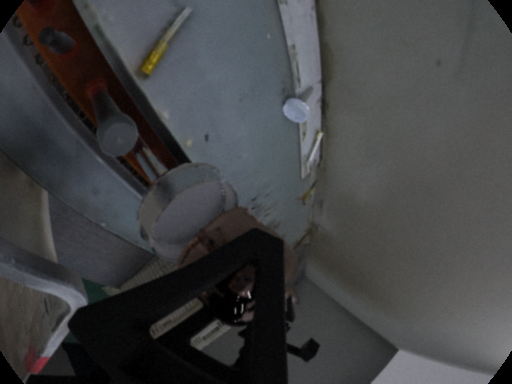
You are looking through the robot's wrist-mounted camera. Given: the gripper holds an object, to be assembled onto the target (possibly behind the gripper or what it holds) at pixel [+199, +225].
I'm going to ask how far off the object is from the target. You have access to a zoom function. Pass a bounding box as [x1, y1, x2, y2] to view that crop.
[100, 130, 290, 320]
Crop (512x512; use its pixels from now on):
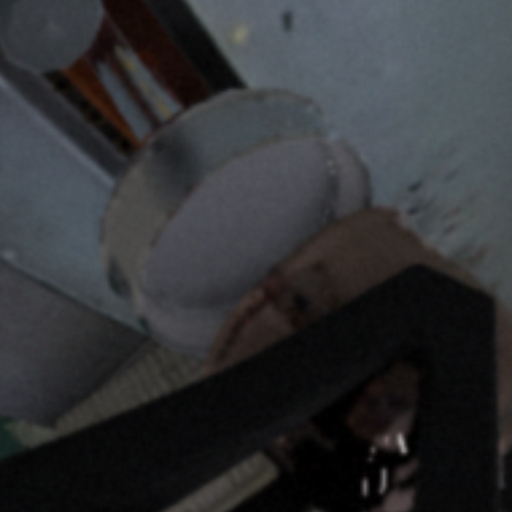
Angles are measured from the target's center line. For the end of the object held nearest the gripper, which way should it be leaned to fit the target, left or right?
left
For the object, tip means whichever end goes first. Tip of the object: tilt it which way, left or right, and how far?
2° to the right
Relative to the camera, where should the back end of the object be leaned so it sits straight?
Toward the camera
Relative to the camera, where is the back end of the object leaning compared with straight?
Away from the camera
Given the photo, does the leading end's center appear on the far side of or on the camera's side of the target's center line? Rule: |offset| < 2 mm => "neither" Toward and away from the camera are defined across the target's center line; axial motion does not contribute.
Far side
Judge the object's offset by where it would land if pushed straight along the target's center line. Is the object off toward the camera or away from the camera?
away from the camera
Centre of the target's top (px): (266, 258)
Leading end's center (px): (313, 313)
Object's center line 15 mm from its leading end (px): (364, 365)
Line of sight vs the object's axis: 69°
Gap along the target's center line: 5.6 mm
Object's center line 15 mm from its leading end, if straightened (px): (361, 364)
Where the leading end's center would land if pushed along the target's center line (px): (297, 295)
